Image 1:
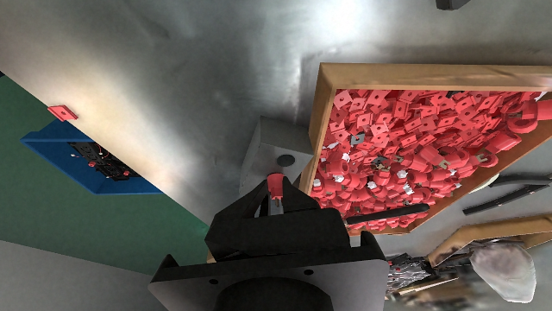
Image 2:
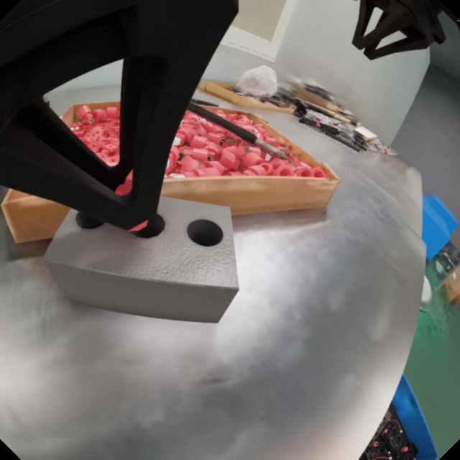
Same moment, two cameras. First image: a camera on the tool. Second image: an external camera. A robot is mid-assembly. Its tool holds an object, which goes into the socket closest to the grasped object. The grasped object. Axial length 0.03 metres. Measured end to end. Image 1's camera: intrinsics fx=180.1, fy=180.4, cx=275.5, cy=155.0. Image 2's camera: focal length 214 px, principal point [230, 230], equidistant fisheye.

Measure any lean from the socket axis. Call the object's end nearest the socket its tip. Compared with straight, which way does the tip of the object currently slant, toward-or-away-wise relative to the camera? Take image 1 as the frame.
Toward the camera
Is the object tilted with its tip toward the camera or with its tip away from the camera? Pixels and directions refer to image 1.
It's tilted 15° with its tip toward the camera.
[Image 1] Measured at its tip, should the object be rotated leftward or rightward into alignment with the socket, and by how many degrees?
Rightward, 2°
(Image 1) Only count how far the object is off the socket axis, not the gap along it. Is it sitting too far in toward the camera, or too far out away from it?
Too far in toward the camera
